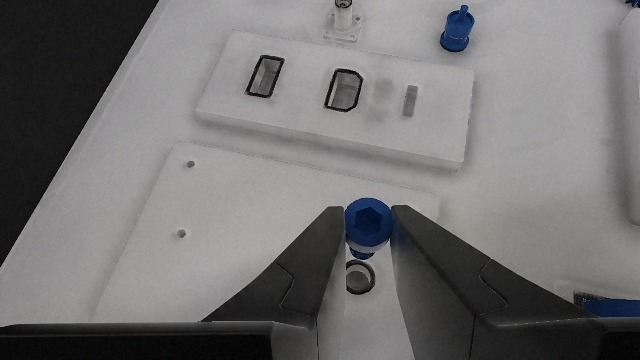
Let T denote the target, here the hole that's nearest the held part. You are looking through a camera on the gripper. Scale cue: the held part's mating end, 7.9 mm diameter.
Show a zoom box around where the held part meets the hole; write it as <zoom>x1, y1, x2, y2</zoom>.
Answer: <zoom>280, 190, 420, 330</zoom>
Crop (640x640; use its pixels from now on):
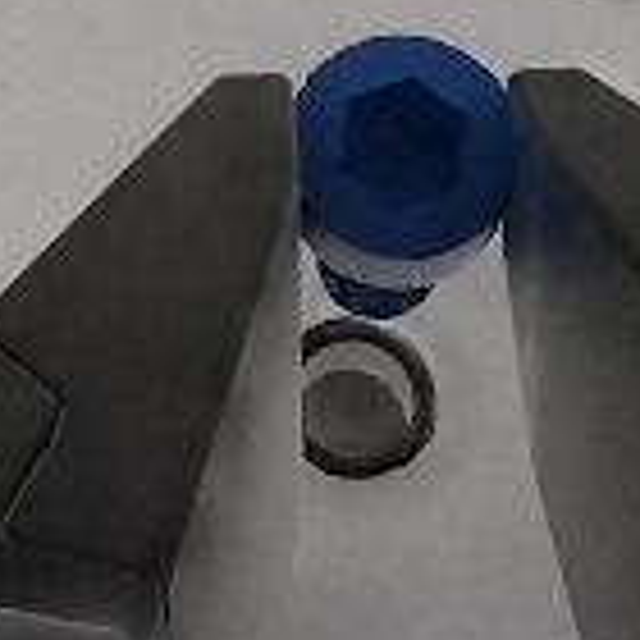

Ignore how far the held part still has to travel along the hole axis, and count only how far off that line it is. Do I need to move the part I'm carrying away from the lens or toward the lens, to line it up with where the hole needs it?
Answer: I need to move it toward the lens.

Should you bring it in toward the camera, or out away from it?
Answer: In toward the camera
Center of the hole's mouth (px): [353, 397]
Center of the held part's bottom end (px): [377, 260]
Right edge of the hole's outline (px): [413, 408]
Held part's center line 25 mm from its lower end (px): [400, 156]
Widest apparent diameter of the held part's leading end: 124 px
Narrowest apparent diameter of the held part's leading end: 118 px
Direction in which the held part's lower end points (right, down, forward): [0.04, 0.37, 0.93]
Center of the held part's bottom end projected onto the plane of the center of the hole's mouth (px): [359, 377]
